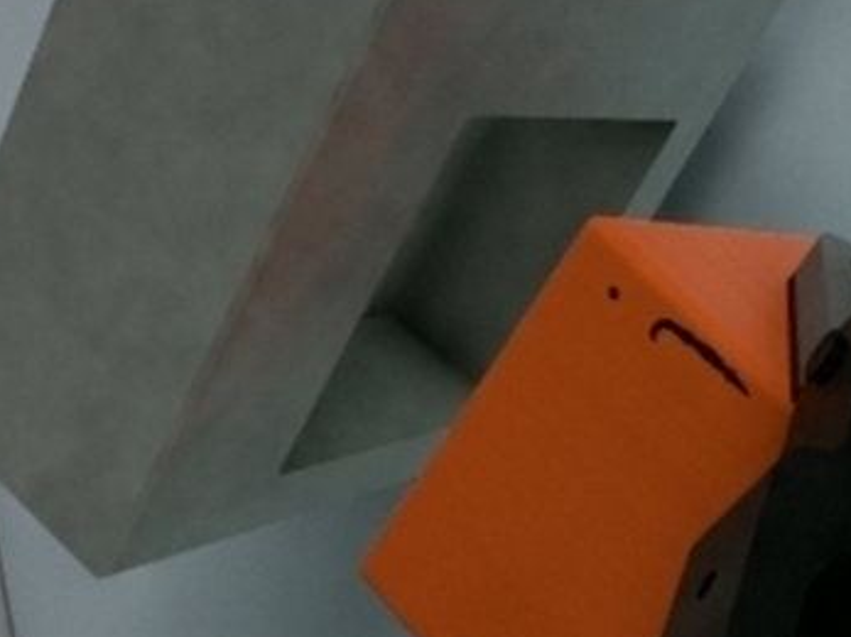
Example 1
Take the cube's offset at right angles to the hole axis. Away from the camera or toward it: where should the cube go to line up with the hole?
Away from it
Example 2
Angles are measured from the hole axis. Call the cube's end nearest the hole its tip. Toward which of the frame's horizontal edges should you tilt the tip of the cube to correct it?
Toward the bottom edge
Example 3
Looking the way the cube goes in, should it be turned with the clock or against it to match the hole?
Against it
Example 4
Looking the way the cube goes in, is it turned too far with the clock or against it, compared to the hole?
With it
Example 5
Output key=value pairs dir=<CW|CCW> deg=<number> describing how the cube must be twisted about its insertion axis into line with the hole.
dir=CCW deg=2
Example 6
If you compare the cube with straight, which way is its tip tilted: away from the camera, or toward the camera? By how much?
Away from the camera, 5 degrees
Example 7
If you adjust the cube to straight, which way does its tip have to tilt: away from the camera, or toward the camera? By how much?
Toward the camera, 5 degrees
